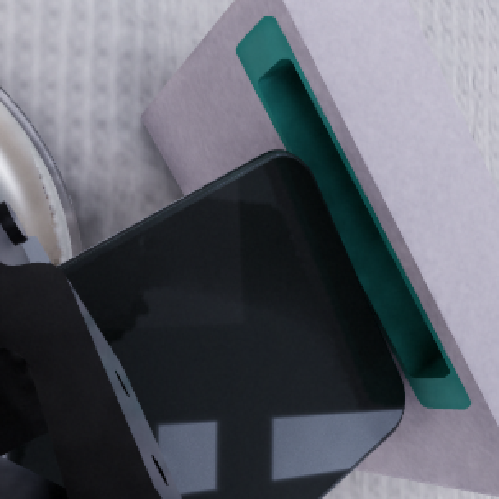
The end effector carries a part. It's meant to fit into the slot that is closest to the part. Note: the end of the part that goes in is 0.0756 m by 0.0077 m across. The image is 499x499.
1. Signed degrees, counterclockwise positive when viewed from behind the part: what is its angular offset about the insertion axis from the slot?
-5
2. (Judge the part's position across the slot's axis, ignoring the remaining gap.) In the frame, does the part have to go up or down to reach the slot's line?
It has to go up in the frame.
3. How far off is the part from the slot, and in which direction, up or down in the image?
10.1 mm down
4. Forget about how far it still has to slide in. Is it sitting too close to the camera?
No
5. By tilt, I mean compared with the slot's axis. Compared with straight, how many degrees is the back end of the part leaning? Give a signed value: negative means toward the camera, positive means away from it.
-6°
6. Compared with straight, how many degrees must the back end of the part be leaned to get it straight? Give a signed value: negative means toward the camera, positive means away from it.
+6°
